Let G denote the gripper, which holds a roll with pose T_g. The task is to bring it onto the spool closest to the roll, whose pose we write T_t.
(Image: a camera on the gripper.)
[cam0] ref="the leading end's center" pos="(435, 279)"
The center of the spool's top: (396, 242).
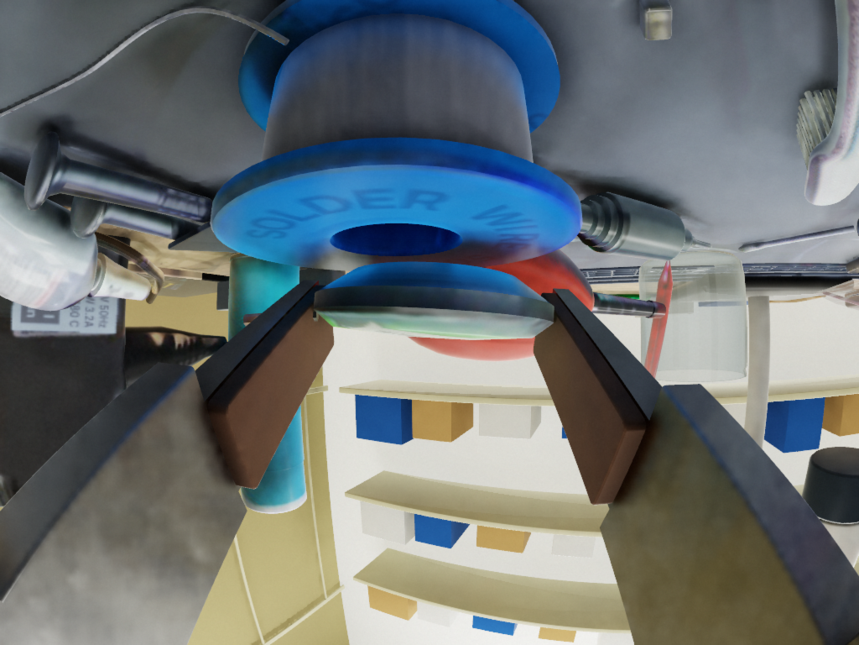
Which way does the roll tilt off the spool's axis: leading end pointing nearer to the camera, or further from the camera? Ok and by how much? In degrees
0°
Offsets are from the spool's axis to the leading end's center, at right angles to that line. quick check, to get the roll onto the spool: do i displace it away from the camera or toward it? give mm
toward the camera, 19 mm
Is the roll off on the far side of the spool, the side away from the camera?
Yes
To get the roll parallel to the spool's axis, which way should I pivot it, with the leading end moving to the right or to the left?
Left
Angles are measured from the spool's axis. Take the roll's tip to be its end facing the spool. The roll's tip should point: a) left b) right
a
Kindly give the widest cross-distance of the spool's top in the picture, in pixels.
375 px
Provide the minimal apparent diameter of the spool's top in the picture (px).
109 px
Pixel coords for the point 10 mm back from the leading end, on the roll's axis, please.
(432, 327)
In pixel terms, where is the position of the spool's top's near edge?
(376, 161)
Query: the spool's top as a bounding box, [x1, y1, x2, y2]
[209, 163, 584, 272]
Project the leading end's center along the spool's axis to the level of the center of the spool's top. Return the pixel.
(435, 264)
